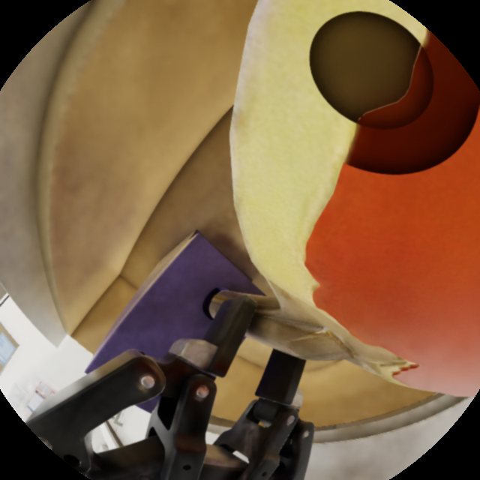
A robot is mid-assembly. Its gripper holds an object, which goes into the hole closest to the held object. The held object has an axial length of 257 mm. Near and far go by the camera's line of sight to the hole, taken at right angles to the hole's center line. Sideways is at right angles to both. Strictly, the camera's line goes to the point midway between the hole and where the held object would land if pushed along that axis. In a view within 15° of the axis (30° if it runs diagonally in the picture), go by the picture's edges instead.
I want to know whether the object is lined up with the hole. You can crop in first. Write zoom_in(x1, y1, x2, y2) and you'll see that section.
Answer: zoom_in(170, 190, 410, 430)
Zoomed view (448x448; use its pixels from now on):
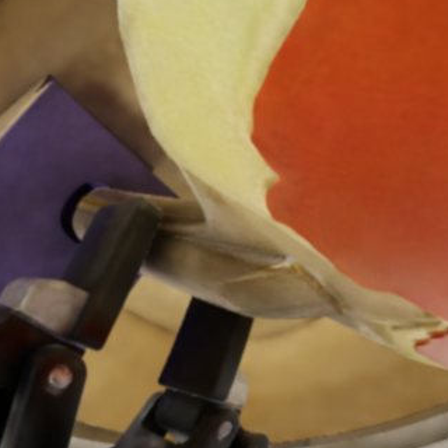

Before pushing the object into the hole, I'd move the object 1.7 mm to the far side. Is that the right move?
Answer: Yes. It's already straight, so go ahead.
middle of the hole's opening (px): [100, 221]
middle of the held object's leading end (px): [109, 225]
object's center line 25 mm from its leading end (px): [138, 234]
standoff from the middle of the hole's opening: 13.8 mm
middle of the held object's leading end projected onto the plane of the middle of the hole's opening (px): [97, 220]
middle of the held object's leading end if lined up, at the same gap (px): [113, 226]
